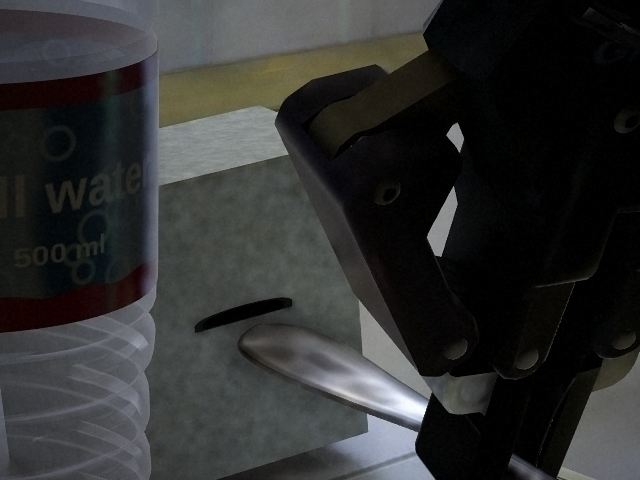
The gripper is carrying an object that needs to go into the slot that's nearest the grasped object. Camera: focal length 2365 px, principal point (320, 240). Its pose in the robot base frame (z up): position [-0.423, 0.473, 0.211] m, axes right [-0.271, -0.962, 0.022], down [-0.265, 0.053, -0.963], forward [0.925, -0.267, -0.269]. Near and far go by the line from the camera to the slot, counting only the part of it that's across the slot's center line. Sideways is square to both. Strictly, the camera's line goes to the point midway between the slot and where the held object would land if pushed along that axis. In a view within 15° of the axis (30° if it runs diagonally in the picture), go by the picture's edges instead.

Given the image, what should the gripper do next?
Move the object 2 mm up in the image and 4 mm closer to the camera. Then push it straight in.
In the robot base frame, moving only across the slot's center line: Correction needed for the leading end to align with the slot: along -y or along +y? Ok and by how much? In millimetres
+y, 2 mm
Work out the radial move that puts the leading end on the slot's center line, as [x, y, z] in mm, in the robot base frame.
[-0.7, 2.5, 3.7]
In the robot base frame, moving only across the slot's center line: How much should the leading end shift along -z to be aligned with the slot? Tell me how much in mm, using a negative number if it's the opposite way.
-4
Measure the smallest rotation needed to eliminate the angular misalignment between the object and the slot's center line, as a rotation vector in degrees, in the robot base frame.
[0, 1, 0]
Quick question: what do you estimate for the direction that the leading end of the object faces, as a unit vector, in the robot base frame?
[0.96, 0.27, 0.02]
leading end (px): (256, 327)
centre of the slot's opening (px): (243, 312)
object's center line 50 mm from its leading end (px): (369, 393)
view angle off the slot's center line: 34 degrees
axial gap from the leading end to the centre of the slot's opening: 2 mm
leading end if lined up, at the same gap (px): (247, 314)
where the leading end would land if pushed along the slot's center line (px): (252, 325)
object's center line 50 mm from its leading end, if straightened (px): (368, 389)
